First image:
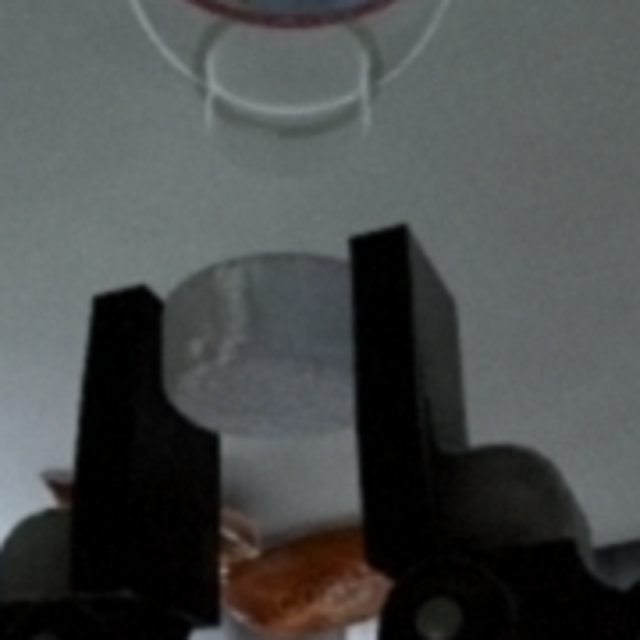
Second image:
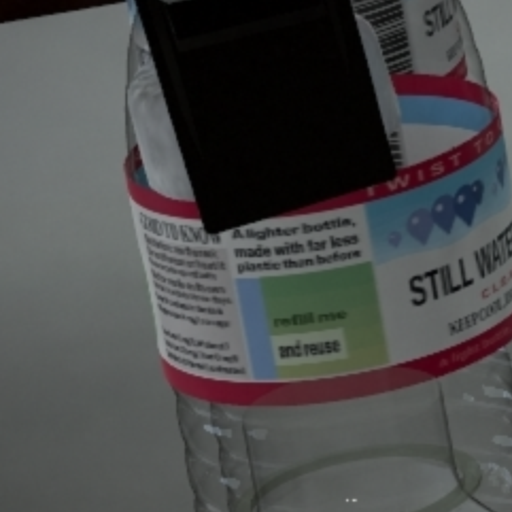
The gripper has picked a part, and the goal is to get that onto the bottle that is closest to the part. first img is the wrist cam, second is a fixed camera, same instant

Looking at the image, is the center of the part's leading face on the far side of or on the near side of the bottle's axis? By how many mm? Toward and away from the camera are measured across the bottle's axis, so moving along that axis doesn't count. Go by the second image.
1.1 mm to the far side

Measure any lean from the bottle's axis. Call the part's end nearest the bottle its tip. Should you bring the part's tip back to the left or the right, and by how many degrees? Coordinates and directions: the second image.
The left, 6°

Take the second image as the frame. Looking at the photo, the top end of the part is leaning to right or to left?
left

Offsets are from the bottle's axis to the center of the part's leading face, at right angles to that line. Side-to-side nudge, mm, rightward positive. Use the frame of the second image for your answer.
2.1 mm

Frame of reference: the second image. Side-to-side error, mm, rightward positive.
-2.1 mm
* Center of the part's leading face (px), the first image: (280, 312)
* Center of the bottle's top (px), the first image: (286, 124)
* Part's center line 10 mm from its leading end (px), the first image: (282, 386)
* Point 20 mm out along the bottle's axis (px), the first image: (284, 239)
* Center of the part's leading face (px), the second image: (276, 151)
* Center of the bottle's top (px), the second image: (341, 403)
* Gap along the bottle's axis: 29.6 mm
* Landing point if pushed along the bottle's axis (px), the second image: (322, 403)
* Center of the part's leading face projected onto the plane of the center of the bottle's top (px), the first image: (285, 136)
